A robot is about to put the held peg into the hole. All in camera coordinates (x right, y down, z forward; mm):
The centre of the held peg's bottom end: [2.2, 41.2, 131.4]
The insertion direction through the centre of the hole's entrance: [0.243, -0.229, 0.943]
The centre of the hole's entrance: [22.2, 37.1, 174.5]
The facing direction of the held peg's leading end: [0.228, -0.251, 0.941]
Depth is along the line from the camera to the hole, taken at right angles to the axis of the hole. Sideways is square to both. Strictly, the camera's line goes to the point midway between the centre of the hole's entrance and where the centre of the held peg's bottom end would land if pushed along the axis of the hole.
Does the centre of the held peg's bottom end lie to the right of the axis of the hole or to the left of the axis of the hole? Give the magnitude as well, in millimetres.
Left, 10.3 mm
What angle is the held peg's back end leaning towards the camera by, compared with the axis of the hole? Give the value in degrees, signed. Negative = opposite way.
-1
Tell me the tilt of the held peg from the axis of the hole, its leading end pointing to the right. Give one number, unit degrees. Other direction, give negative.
-1
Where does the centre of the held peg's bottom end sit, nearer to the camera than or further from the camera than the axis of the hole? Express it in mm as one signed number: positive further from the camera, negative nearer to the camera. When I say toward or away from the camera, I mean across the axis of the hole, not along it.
-3.4
